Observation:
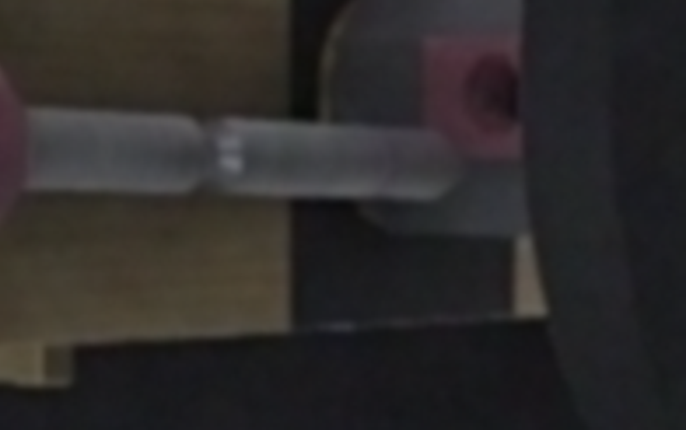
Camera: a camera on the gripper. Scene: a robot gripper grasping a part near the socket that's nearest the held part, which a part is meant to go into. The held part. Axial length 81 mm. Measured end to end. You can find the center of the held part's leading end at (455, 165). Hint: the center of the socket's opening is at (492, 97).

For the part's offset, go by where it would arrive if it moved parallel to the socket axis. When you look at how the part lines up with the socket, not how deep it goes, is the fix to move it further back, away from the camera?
No
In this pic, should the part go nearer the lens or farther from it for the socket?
Nearer
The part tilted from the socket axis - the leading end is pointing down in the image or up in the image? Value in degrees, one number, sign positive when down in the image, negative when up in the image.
1
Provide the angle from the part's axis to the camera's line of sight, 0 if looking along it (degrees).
40°
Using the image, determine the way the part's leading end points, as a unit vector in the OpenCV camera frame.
[0.51, -0.04, 0.86]
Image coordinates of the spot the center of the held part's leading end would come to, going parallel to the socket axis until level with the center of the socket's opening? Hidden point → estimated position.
(476, 166)
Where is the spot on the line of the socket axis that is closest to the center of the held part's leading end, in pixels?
(472, 96)
